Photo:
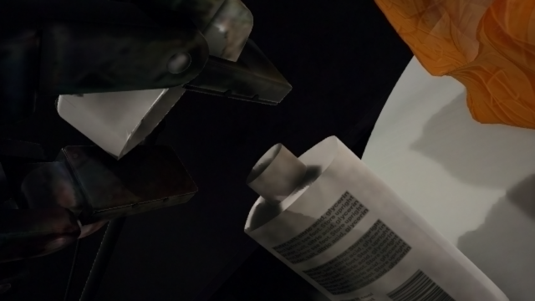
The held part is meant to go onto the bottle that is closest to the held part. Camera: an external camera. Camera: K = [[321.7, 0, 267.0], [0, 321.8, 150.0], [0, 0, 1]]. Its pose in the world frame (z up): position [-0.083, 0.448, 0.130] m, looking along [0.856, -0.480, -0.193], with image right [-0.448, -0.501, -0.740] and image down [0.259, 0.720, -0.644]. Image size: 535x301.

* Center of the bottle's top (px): (262, 163)
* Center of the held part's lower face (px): (168, 103)
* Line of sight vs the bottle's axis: 78°
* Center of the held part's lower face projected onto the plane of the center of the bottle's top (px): (257, 178)
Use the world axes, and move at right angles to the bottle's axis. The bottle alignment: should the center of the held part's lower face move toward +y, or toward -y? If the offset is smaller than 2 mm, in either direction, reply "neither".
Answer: -y
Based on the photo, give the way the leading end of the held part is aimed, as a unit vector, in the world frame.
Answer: [0.00, 0.01, -1.00]
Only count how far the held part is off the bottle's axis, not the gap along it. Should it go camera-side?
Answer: No.
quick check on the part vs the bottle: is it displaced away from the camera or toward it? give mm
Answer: toward the camera, 8 mm
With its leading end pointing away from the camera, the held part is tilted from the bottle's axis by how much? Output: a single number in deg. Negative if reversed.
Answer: 0
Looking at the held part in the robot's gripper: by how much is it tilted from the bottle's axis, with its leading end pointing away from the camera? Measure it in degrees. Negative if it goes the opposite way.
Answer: 0
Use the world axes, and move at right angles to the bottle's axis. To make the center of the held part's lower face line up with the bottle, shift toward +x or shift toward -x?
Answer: +x
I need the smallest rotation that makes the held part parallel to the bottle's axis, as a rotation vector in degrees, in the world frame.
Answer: [0, 0, 0]
